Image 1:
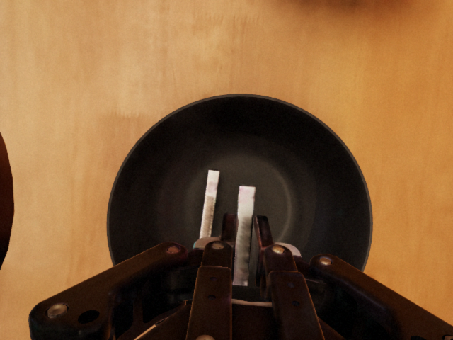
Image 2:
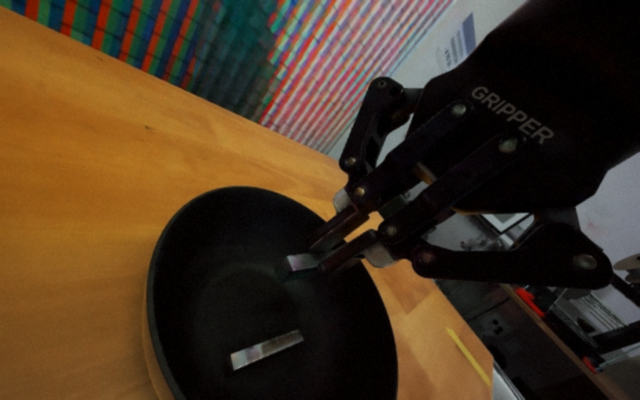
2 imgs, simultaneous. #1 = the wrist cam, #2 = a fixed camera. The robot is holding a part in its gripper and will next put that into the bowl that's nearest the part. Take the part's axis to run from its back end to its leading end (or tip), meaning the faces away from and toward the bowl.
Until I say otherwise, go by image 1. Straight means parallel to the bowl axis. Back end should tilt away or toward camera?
away
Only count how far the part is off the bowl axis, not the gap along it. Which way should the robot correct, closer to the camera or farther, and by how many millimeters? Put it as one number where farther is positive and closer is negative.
+1.2 mm
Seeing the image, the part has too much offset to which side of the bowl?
The right
